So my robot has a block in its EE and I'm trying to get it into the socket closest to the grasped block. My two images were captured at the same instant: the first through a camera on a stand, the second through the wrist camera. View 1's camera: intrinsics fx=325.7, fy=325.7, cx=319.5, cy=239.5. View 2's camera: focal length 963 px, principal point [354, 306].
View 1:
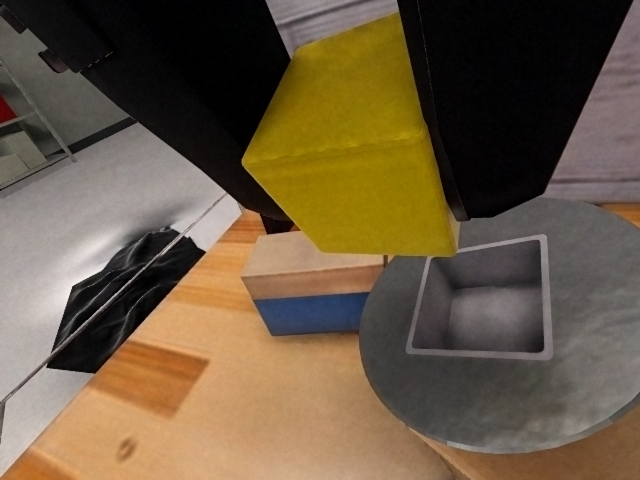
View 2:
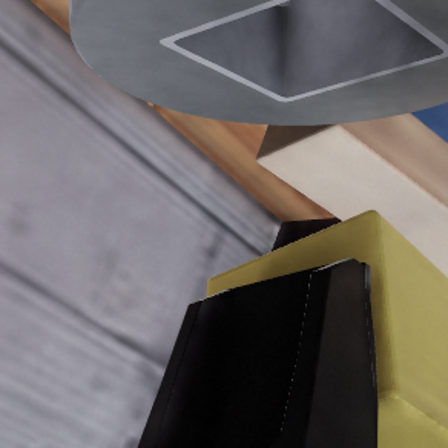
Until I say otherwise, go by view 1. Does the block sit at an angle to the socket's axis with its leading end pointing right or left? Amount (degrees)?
Left, 8 degrees
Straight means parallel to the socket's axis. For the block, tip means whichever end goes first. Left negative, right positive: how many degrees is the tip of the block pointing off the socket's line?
-8°
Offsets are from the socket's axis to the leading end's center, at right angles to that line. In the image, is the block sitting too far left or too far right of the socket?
Left
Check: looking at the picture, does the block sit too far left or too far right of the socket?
Too far left
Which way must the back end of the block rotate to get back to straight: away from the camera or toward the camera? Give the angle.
Away from the camera, 21°
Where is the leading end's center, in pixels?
[394, 196]
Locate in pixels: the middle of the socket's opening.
[474, 294]
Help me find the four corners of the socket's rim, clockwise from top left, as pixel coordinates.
[431, 257], [540, 238], [544, 353], [410, 348]
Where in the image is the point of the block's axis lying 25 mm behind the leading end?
[350, 98]
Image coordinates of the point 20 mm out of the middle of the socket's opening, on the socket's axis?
[440, 243]
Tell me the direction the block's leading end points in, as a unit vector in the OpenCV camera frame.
[0.44, 0.51, 0.74]
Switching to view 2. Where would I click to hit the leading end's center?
[337, 282]
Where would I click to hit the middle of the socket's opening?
[312, 47]
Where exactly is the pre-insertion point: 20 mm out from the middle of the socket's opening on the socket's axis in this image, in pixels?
[318, 170]
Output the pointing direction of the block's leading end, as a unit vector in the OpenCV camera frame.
[-0.08, -0.86, 0.51]
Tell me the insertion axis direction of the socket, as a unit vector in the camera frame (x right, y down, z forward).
[-0.05, -0.99, 0.15]
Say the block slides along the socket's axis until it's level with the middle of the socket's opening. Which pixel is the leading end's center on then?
[326, 49]
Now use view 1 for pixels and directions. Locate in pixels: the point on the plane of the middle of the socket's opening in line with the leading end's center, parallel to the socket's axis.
[467, 298]
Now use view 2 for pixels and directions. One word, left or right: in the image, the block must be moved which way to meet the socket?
left
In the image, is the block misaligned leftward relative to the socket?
No
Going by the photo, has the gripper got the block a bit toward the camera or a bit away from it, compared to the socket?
A bit away from the camera, 0.8 mm.
